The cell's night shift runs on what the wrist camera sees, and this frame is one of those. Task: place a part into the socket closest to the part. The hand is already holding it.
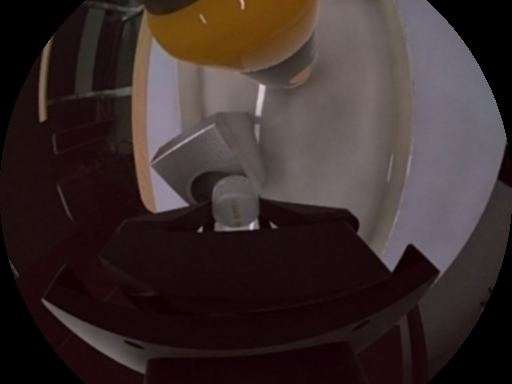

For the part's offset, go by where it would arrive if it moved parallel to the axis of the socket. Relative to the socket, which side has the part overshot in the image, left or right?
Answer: Right
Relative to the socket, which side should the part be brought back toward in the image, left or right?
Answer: Left
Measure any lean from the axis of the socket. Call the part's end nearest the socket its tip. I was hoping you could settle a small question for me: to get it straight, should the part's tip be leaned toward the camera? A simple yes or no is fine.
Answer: Yes
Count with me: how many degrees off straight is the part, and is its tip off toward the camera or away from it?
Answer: 4 degrees, away from the camera.
